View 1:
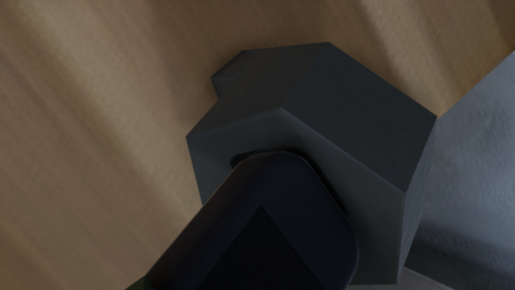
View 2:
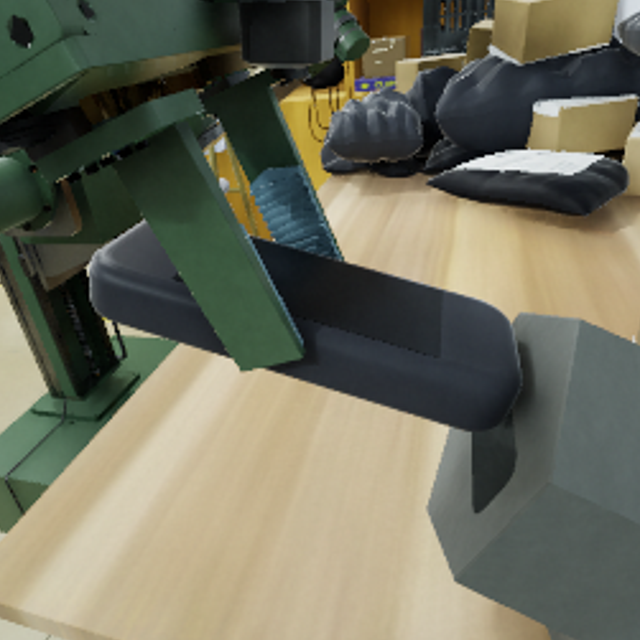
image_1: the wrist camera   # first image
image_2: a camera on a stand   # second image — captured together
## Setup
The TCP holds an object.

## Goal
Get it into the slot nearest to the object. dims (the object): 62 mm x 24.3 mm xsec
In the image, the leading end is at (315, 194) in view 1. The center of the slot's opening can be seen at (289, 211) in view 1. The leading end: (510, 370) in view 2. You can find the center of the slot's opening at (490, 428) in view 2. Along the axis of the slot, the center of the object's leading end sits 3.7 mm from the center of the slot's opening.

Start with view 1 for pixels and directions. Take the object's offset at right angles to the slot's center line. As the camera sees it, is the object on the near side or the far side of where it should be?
the near side

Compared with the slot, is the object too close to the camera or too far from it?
Too close

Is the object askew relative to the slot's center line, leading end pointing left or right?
Right

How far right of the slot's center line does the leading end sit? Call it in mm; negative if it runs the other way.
5.7

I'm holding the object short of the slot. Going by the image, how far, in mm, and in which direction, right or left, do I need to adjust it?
5.7 mm, left

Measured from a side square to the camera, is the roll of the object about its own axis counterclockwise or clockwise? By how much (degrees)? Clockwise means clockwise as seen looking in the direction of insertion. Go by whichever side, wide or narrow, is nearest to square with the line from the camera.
35° clockwise

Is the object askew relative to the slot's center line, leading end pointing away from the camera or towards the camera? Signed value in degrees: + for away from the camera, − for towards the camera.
-8

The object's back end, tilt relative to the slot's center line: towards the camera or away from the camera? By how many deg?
8° away

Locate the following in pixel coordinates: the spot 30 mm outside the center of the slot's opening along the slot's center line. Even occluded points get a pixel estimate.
(258, 263)

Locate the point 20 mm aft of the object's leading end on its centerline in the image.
(289, 232)

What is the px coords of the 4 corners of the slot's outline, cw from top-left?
(224, 158), (274, 145), (354, 263), (302, 265)

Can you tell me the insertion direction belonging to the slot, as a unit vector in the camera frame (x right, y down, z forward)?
[0.45, -0.61, 0.65]

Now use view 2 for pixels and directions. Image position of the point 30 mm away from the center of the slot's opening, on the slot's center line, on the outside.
(418, 395)

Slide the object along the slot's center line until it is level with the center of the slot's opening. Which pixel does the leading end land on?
(519, 374)

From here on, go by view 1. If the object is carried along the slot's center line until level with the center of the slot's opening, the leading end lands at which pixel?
(319, 188)

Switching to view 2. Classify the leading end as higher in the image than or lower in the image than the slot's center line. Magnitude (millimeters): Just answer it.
23.1 mm higher

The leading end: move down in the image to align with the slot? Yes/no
Yes
